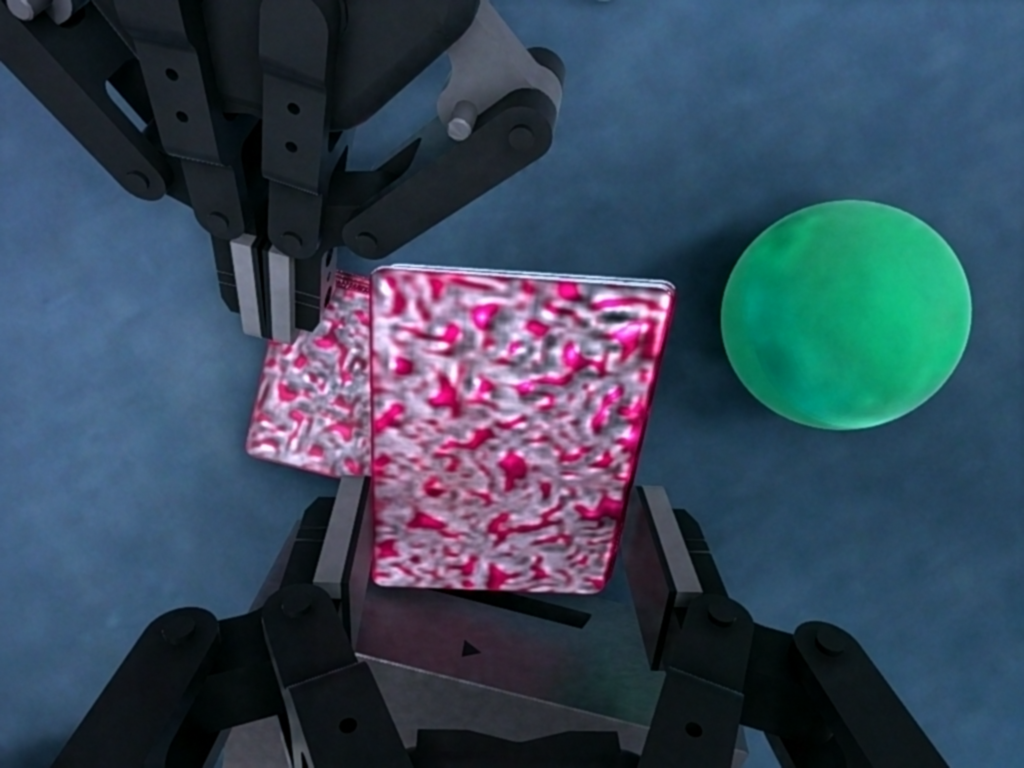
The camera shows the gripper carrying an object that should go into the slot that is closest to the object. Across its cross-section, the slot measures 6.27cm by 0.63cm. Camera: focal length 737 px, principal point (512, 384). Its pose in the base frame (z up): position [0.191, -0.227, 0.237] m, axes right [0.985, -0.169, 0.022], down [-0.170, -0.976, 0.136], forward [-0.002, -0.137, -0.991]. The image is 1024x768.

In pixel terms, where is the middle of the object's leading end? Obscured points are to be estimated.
(494, 586)
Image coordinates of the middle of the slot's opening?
(478, 593)
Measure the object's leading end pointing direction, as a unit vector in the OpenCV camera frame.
[-0.09, 0.83, 0.55]
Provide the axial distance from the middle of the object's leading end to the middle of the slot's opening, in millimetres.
6 mm
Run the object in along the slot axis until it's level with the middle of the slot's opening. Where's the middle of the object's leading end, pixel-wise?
(488, 602)
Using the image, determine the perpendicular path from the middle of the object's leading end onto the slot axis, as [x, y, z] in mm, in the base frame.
[-2.4, 2.0, -2.0]
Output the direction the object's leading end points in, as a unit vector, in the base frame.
[-0.23, -0.87, -0.43]
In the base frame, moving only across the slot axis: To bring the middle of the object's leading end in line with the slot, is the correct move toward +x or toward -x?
-x
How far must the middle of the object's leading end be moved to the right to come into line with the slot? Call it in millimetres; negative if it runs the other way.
-3
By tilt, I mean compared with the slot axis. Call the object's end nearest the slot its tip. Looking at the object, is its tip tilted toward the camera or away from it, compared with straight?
away
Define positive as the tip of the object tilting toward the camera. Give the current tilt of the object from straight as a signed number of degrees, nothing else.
-6
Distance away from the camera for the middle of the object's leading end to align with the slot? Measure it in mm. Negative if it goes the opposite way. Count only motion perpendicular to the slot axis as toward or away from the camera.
2
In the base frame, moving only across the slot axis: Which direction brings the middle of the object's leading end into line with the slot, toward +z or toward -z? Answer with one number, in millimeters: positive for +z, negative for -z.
-2
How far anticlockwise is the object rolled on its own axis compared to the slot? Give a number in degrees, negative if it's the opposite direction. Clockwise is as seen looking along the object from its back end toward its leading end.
7
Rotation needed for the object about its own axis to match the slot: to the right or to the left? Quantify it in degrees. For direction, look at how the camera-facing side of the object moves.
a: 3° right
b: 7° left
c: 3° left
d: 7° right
b
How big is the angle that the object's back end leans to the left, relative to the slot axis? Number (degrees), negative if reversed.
9
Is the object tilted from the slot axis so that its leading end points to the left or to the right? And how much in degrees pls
right, 9°
